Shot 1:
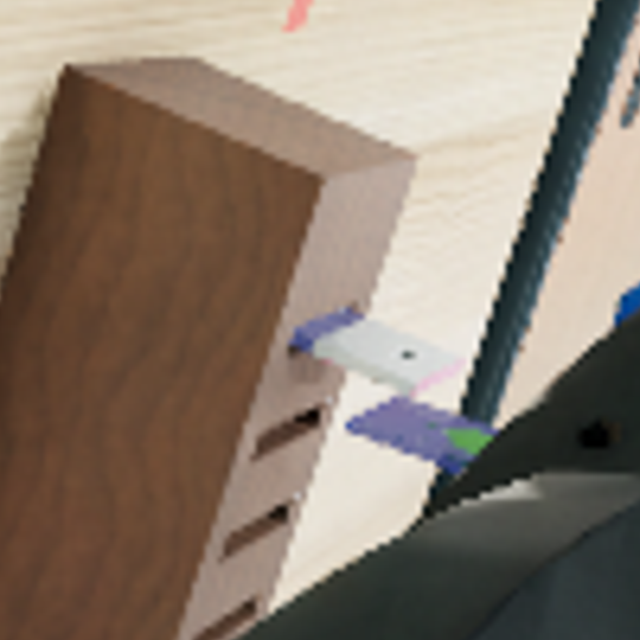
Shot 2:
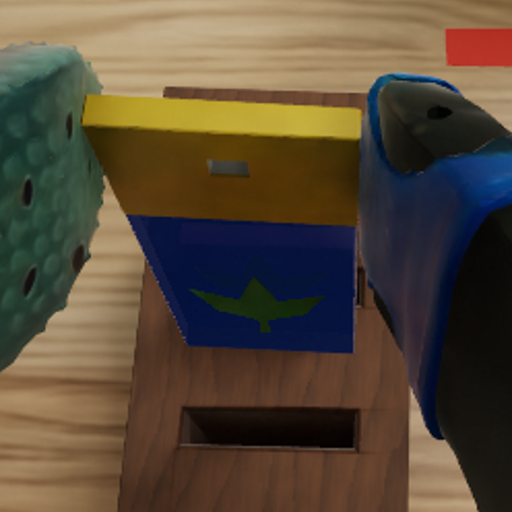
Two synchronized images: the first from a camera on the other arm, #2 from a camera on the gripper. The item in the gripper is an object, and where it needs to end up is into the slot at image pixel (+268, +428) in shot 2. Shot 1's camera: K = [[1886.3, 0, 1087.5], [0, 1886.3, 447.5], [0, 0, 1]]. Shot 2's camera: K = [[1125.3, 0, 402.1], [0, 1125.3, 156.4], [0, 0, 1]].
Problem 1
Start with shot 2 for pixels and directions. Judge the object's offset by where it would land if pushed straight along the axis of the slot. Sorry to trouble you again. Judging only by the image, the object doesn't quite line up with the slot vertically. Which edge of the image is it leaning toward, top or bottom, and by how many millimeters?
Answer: Top, 11.2 mm

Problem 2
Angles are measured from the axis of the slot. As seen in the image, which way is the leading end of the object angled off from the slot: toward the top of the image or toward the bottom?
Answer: bottom

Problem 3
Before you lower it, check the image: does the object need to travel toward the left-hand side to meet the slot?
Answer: Yes

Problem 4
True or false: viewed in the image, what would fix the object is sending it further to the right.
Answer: False
